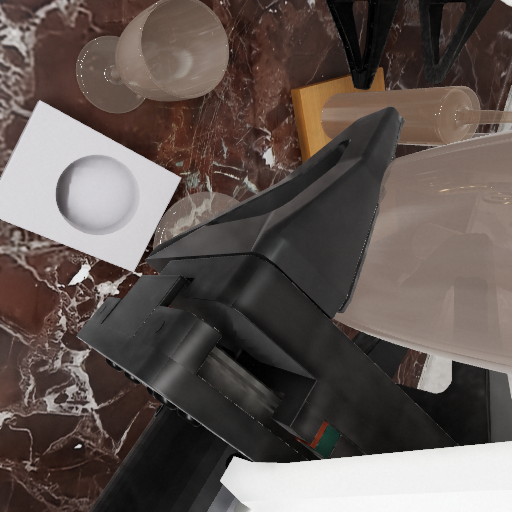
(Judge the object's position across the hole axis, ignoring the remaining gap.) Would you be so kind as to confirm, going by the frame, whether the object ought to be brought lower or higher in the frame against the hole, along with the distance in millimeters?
Higher, 6.0 mm
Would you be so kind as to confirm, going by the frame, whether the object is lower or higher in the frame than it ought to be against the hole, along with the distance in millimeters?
Lower, 6.0 mm
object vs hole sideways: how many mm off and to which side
33.9 mm, right
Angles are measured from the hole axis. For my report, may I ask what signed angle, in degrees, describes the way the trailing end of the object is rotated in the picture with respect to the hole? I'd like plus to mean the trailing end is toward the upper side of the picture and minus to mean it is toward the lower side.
+14°
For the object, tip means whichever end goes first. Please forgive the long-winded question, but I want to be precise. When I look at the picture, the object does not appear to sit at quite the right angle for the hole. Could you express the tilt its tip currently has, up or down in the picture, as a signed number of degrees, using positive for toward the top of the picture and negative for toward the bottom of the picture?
-14°
